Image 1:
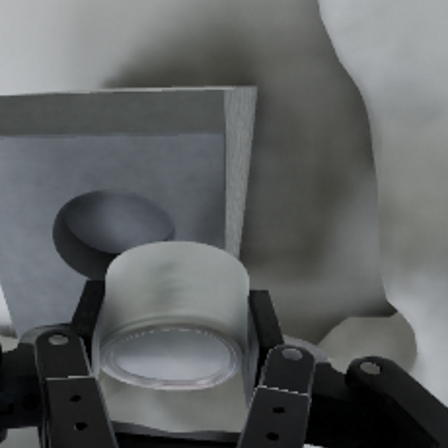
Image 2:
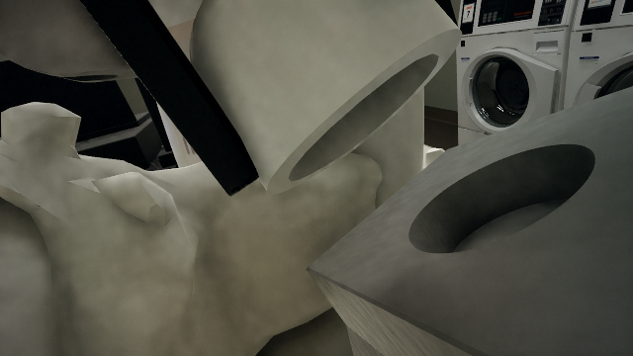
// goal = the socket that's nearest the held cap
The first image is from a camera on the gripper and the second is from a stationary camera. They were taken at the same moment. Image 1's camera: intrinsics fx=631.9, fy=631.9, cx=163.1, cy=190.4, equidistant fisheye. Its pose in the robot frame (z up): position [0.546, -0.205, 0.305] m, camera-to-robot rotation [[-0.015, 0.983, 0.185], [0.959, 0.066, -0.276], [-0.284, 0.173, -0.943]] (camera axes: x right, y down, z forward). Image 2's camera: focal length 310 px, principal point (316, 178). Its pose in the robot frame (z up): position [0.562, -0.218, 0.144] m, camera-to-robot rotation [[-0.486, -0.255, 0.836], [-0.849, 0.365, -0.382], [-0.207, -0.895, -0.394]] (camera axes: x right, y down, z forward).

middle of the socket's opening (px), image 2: (484, 196)
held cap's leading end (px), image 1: (177, 284)
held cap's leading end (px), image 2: (361, 128)
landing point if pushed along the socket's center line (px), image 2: (454, 262)
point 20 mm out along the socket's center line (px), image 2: (440, 131)

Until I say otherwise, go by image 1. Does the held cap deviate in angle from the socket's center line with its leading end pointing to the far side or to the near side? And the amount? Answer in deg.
9.4° to the near side

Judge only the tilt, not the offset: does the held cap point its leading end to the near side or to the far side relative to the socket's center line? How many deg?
9.4° to the near side
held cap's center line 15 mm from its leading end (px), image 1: (175, 326)
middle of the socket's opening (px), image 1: (114, 240)

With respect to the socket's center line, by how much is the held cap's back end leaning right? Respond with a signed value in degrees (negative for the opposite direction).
0.9

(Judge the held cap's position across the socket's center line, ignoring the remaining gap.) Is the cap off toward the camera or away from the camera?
toward the camera

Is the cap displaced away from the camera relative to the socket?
No
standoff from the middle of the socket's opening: 32.3 mm
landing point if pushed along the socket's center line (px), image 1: (180, 217)
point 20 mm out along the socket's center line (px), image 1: (108, 279)
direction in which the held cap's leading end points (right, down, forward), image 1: [0.05, -0.73, 0.68]

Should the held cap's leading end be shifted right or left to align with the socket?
left

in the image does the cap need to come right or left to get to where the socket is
left
